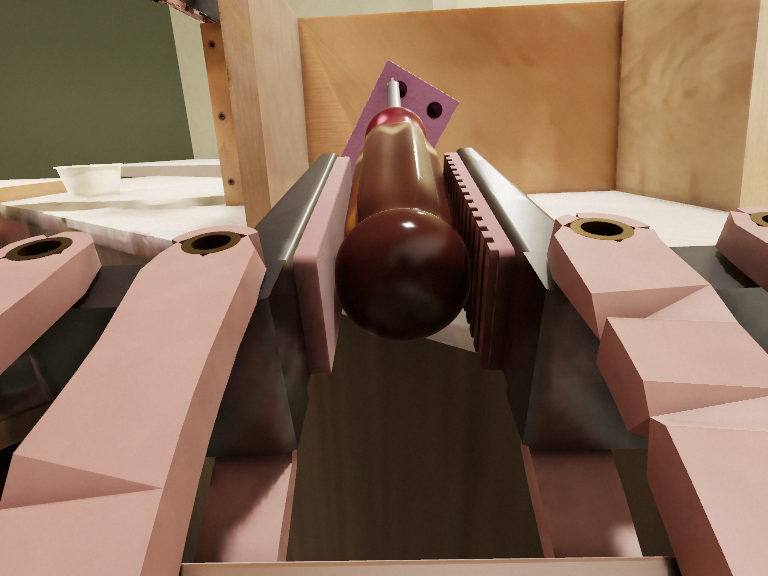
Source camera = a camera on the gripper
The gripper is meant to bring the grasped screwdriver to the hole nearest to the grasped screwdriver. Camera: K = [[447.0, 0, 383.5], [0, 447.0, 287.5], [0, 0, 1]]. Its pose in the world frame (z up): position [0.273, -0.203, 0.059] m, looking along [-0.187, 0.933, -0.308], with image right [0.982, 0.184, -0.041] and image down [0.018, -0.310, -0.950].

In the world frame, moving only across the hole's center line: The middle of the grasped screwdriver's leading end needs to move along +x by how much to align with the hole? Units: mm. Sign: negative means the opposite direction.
3.5

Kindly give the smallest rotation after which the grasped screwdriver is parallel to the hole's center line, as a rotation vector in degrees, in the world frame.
[-16, -3, 1]

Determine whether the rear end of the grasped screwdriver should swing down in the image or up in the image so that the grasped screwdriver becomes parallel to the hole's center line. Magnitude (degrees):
up, 16°

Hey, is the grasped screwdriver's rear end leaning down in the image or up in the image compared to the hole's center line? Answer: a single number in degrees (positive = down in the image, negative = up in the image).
16

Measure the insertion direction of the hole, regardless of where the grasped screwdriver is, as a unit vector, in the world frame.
[-0.18, 0.98, 0.00]

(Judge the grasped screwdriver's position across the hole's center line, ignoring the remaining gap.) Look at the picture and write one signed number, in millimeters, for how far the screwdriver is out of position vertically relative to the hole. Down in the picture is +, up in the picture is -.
-1.5 mm

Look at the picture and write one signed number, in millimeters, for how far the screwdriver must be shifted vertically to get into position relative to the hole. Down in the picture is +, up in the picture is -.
+1.5 mm

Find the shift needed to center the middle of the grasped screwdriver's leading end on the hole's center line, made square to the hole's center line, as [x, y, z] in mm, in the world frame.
[3.5, 0.6, -1.7]

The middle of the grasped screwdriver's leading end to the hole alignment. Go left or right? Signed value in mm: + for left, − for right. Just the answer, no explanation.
-3.6

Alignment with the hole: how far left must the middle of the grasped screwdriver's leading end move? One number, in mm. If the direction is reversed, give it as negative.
-3.6

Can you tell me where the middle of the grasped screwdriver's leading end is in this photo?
(392, 83)

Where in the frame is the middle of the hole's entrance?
(399, 89)

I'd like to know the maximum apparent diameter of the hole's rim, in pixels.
18 px

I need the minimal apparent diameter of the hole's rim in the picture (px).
16 px

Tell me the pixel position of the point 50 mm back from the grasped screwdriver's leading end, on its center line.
(393, 103)

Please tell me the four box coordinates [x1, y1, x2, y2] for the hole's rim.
[391, 80, 407, 98]

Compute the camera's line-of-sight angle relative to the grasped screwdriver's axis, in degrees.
9°

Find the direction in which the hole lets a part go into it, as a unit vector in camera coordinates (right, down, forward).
[0.01, -0.31, 0.95]

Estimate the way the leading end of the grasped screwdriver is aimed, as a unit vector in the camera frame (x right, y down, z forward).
[0.01, -0.56, 0.83]

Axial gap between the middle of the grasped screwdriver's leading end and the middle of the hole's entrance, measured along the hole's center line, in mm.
Unclear from nearly end-on: roughly 4 to 32 mm. A side view would settle it.

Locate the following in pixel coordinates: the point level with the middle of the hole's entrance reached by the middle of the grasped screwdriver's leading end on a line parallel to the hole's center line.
(392, 86)

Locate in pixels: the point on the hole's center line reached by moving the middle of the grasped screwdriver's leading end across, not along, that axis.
(399, 86)
